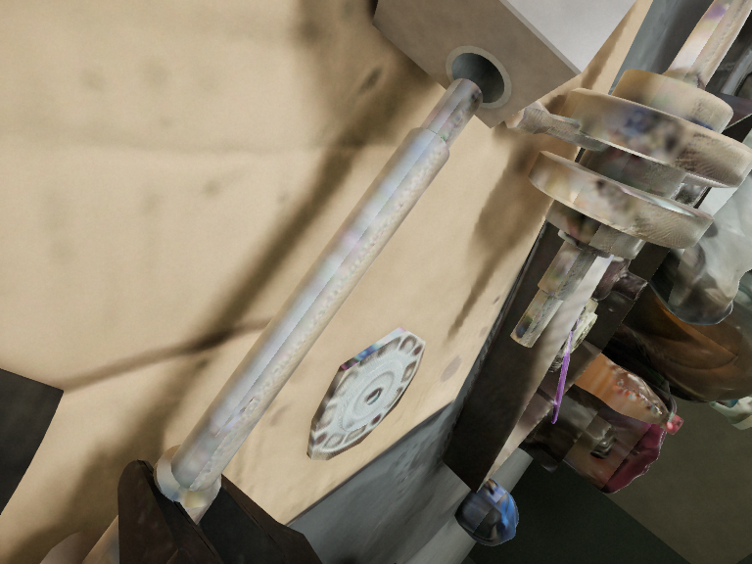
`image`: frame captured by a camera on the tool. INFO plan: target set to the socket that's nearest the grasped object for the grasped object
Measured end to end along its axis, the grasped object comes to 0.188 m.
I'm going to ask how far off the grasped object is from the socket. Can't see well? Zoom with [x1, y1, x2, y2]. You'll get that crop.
[260, 0, 590, 330]
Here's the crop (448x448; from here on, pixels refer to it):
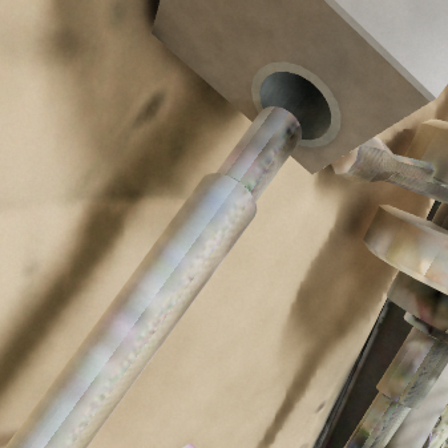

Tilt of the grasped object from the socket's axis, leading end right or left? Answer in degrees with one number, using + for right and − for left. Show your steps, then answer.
Leading end at (279, 127)
50 mm back along its center line: (121, 346)
If it were straight, that would be at (117, 344)
The difference has a component of 4.7 px right
At about 5.47 px/mm, that's 4.7 / 5.47 = 0.9 mm
Its rear end leans asin(0.9 / 50) = 1° that way, so its leading end points left
So: -1

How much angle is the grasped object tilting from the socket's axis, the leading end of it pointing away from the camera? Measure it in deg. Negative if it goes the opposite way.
1

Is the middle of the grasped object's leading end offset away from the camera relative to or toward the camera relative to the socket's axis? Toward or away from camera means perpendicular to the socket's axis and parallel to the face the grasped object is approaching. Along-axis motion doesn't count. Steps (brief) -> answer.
Leading end at (279, 127), socket at (294, 108)
Gap along the axis ≈ 0.8 mm
Pushed straight in, it lands at (282, 123)
Its miss has a component of 19.7 px away from the camera
Scale that way ≈ 2.83 px/mm
Offset = 19.7 / 2.83 = 7.0 mm
So: Away
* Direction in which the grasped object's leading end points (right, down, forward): [0.58, -0.81, 0.02]
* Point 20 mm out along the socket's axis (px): (224, 200)
